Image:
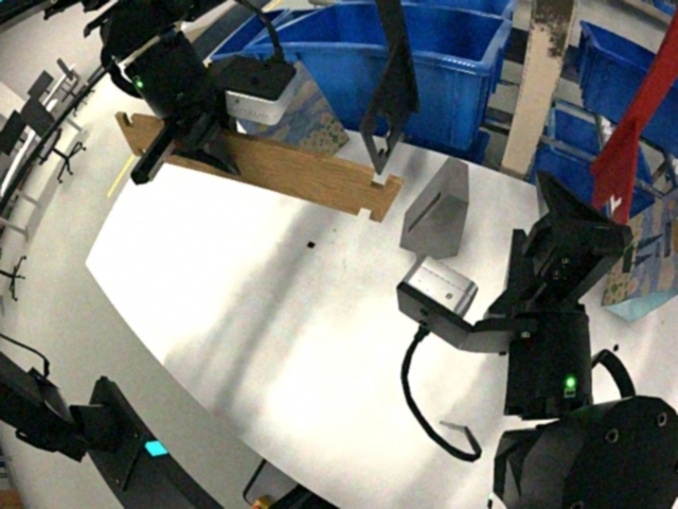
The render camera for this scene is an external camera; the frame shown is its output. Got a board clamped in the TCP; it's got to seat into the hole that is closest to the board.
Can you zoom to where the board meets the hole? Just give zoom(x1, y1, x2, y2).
zoom(240, 40, 510, 310)
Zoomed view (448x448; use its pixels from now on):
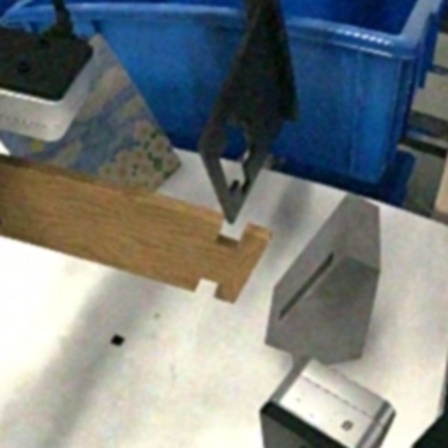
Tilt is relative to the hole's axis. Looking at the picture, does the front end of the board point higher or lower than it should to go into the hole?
higher
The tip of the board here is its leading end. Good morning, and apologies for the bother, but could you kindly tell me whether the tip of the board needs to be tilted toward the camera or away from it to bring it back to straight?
Away
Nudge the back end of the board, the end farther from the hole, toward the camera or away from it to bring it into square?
Toward the camera
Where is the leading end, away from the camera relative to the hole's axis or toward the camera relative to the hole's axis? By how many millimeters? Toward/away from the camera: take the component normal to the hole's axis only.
Can't tell exactly from this view: somewhere between 7.0 mm toward and 8.0 mm away. A closer look or another angle would help.
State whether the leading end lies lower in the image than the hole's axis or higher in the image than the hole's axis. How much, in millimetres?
Lower, 1.1 mm
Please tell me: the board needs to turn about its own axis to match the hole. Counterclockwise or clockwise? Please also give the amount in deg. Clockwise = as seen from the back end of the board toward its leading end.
Counterclockwise, 1°
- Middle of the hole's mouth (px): (304,288)
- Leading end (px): (252,270)
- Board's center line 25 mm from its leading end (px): (210,257)
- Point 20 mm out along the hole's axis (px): (273,276)
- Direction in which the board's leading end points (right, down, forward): [0.96, 0.29, 0.04]
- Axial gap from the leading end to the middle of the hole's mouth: 32.9 mm
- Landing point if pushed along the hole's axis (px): (302,290)
